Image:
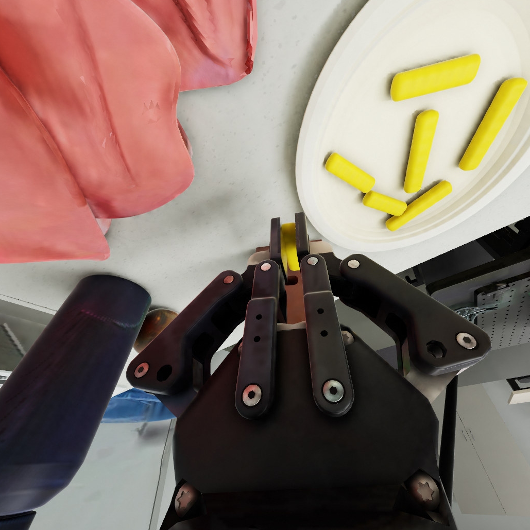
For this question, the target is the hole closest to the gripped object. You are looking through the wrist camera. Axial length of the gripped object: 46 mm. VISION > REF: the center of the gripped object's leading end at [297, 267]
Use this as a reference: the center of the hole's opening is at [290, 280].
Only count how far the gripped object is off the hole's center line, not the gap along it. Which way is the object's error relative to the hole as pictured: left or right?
Right
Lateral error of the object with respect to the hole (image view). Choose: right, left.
Right
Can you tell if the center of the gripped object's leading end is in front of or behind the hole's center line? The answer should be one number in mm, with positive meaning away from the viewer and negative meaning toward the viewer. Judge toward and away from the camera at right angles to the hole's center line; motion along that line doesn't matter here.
-2.1
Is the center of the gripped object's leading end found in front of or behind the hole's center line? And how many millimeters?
2.1 mm in front
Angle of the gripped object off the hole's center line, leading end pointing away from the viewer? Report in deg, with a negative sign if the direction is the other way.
9
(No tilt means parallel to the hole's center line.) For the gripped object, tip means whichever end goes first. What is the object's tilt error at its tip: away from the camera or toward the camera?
The tip is off by 9° away from the camera.
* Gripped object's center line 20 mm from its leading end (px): [293, 251]
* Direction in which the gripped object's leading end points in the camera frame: [0.14, 0.50, 0.86]
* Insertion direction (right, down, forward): [0.15, 0.62, 0.77]
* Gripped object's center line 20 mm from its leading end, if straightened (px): [293, 248]
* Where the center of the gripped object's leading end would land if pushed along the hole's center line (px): [299, 280]
